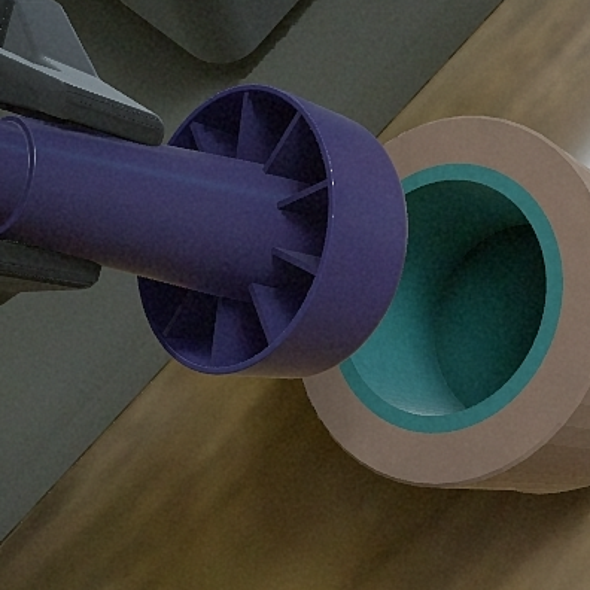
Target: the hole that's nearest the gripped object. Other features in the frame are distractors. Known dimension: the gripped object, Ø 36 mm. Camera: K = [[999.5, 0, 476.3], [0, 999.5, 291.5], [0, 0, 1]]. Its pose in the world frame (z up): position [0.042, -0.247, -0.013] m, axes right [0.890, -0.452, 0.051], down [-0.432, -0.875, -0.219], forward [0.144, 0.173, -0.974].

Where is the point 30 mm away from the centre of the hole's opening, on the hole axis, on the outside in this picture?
(322, 255)

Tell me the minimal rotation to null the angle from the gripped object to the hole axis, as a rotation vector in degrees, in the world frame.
[1, 7, -1]

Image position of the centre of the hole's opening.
(438, 295)

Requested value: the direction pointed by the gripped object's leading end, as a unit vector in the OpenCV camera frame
[0.58, 0.13, 0.80]

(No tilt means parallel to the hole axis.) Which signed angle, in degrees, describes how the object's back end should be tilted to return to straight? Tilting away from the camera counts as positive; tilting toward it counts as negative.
-5°

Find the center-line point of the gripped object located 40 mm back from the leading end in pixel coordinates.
(37, 183)

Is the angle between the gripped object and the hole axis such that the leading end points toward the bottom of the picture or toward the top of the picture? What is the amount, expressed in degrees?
Up, 5°

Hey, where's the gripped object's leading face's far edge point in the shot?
(237, 219)

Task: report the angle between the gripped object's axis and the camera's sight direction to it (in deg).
46°

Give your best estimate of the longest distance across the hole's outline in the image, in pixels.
240 px

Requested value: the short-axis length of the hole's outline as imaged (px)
199 px

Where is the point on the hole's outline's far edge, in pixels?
(349, 264)

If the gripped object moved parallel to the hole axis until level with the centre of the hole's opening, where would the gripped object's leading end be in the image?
(439, 291)

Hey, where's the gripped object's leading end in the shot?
(315, 247)

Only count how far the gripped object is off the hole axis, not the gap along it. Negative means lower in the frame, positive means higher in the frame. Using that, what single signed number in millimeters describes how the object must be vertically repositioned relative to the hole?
-0.7 mm

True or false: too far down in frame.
False

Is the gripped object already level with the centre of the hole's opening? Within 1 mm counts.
No
